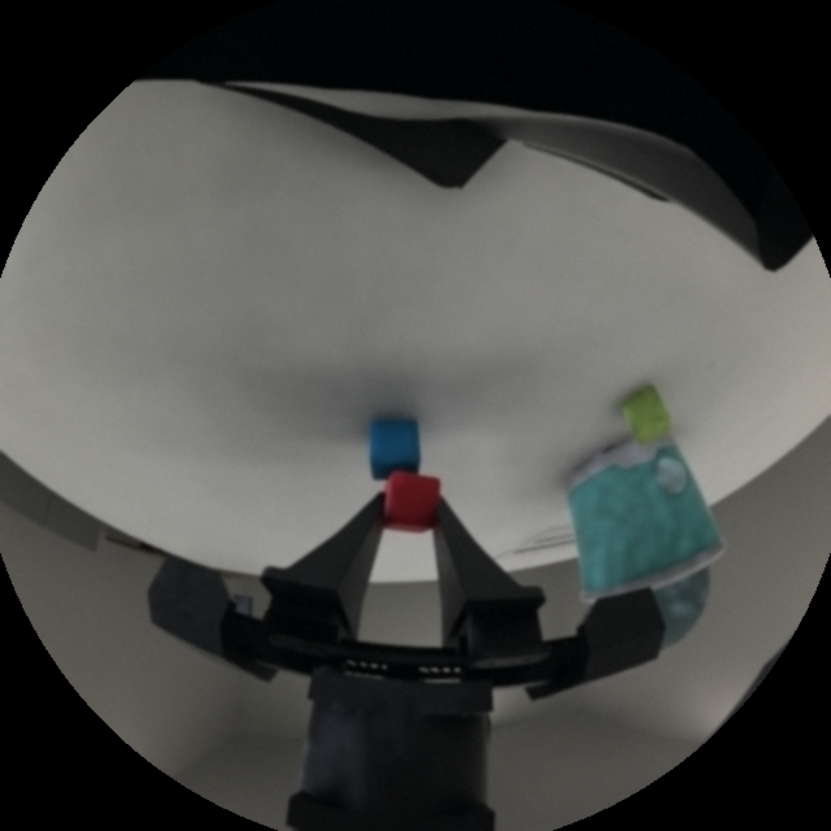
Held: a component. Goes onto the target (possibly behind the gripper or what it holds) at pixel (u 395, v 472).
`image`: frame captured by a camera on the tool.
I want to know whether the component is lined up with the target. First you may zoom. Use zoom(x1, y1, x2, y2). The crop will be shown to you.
zoom(330, 410, 480, 560)
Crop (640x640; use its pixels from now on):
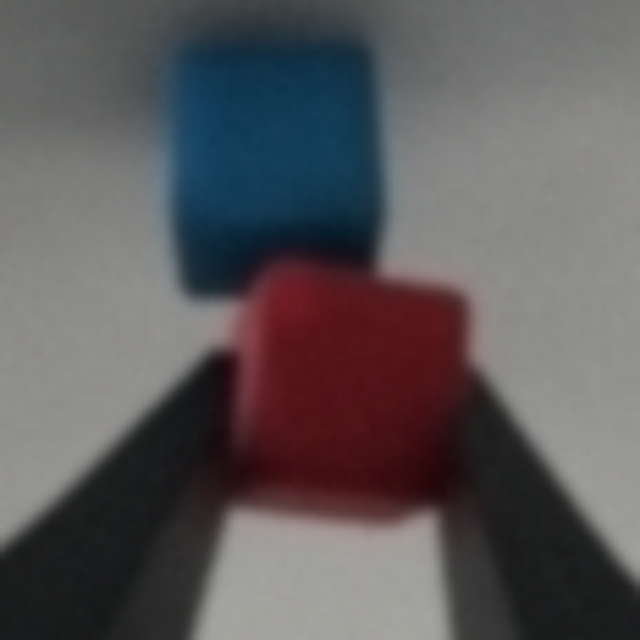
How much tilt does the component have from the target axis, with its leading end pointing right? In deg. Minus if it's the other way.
+7
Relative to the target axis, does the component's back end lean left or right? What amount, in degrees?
Left, 7°
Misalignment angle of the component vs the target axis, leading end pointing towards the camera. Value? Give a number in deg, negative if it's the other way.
+5
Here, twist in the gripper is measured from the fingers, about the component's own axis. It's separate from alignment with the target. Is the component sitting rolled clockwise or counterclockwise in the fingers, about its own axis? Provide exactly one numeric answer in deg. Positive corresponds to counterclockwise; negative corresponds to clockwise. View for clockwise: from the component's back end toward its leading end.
-15
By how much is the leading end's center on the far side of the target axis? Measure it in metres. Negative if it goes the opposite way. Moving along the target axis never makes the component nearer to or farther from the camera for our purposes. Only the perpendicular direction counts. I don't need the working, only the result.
0.000
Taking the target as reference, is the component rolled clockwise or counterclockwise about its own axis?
Clockwise
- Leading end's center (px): (347, 300)
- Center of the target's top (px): (278, 267)
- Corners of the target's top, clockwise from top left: (170, 224), (386, 219), (372, 303), (183, 307)
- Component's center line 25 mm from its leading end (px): (331, 500)
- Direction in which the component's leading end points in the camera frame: [0.07, -0.86, 0.50]
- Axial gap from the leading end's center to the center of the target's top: 0.005 m
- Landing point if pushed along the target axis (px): (344, 265)
